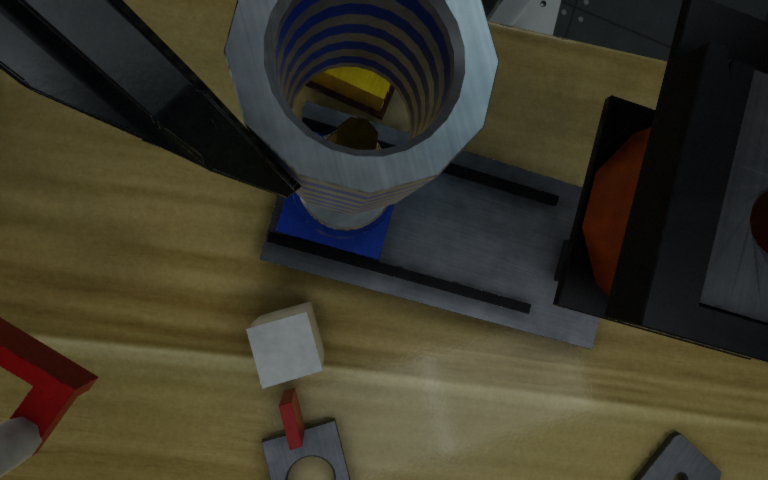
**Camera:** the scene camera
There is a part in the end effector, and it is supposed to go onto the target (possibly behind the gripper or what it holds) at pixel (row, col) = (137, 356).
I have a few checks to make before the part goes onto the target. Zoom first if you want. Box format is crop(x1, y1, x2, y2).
crop(200, 0, 510, 310)
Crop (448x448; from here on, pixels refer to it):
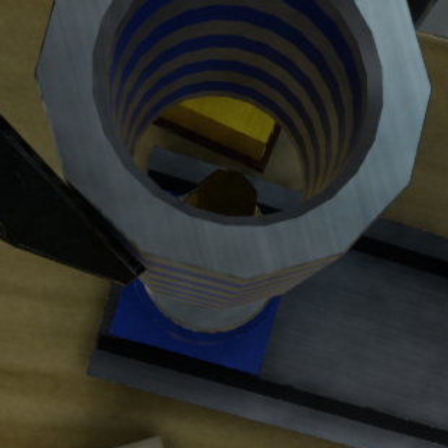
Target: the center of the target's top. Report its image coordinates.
(226, 198)
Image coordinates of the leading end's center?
(217, 183)
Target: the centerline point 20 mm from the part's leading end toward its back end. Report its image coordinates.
(226, 148)
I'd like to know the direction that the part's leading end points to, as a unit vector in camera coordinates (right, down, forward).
[-0.14, 0.03, 0.99]
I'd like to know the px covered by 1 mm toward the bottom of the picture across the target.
5.2
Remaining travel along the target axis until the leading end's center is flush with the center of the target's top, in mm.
Hard to tell from nearly end-on: probably 0 to 7 mm. A side view would help.
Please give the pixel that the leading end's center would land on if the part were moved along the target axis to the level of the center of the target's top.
(217, 188)
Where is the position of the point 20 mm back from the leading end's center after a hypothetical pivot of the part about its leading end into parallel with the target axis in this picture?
(223, 148)
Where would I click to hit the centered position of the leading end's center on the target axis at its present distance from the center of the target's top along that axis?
(227, 194)
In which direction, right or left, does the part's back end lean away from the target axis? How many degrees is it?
1.2° right
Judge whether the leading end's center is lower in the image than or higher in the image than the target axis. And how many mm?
2.0 mm higher
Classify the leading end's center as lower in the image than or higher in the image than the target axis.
Higher
